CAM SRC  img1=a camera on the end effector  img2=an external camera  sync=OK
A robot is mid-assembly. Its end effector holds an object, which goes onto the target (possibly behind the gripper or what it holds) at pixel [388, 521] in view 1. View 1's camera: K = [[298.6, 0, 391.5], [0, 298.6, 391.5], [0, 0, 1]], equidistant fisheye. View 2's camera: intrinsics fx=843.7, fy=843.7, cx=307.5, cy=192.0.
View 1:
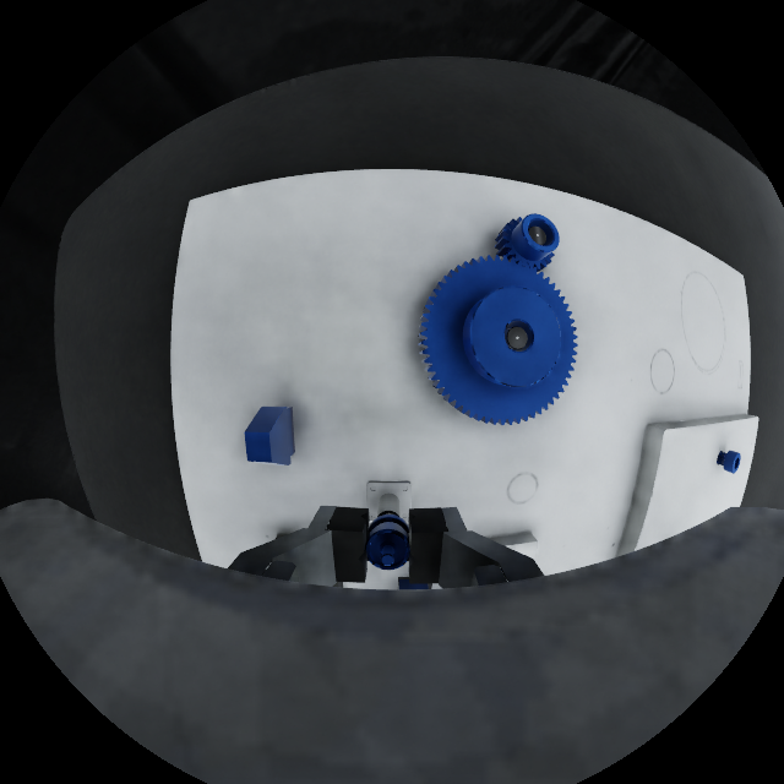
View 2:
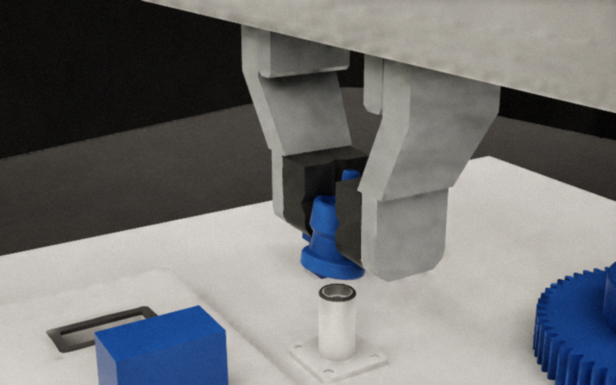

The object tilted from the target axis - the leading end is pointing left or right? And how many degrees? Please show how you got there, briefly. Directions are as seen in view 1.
Leading end at [389, 533]
20 mm back along its center line: [387, 556]
If it were straight, that would be at [388, 570]
The difference has a component of 1.1 px left
At about 3.64 px/mm, that's 1.1 / 3.64 = 0.3 mm
Its rear end leans asin(0.3 / 20) = 1° that way, so its leading end points right
=> Right, 1 degree
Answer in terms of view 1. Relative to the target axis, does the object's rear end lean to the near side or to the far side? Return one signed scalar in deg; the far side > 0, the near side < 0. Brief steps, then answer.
If it were straight, the object would be seen about 32° from end-on
It's seen about 19° from end-on
Its rear end leans 32 - 19 = 13° to the near side, so its leading end points to the far side
=> -13
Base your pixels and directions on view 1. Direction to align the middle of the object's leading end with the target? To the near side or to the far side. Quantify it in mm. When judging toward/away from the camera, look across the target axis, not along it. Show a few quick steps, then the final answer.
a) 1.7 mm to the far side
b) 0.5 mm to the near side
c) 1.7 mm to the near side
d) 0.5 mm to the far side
View 1: leading end at [389, 533], target at [388, 521]
View 2: leading end at [331, 269], target at [337, 291]
Let g be the gap along the axis, d the offset away from view 1's camera, and s the offset to the right in view 1
s ≈ 0.3 mm
In view 1 it looks 4.4 mm out along the axis: 0.5 g + 0.87 d = 4.4
In view 2 it looks 4.8 mm out along the axis: 0.9 g - 0.23 d - 0.37 s = 4.8
Solving: g = 5.9 mm, d = 1.7 mm
=> c
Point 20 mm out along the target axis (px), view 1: [387, 553]
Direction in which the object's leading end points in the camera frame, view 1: [0.01, 0.14, 0.99]
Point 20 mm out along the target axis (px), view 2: [338, 207]
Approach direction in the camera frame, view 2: [0.00, 0.94, 0.33]
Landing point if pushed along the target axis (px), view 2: [331, 293]
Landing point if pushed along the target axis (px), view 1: [389, 525]
